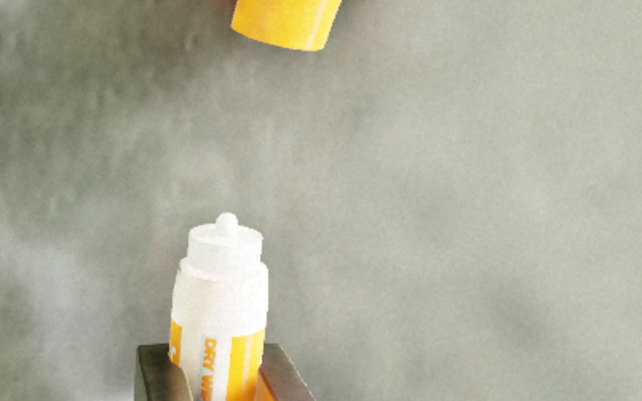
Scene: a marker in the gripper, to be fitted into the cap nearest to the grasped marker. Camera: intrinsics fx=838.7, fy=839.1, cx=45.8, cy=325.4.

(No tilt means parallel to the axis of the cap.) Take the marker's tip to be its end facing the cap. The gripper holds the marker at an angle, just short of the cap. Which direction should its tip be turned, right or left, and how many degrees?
Right, 11.4 degrees

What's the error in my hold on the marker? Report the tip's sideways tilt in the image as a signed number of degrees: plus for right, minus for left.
-11.4°

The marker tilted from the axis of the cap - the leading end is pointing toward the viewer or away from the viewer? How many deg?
away, 5.2°

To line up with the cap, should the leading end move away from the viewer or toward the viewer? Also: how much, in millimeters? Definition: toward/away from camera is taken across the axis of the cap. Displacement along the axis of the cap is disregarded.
away, 7 mm

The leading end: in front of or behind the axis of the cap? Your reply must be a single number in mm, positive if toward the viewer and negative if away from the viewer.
+7

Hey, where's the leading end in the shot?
(227, 213)

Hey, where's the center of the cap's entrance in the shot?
(277, 35)

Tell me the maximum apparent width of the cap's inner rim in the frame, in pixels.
86 px

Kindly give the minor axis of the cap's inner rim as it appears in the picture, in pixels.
17 px

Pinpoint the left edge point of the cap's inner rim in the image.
(235, 25)

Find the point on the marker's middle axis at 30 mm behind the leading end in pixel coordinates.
(213, 365)

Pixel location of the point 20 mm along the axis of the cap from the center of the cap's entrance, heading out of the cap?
(242, 150)

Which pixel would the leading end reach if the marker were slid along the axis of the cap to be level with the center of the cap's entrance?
(279, 45)

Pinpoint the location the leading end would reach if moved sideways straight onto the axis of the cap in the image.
(227, 197)
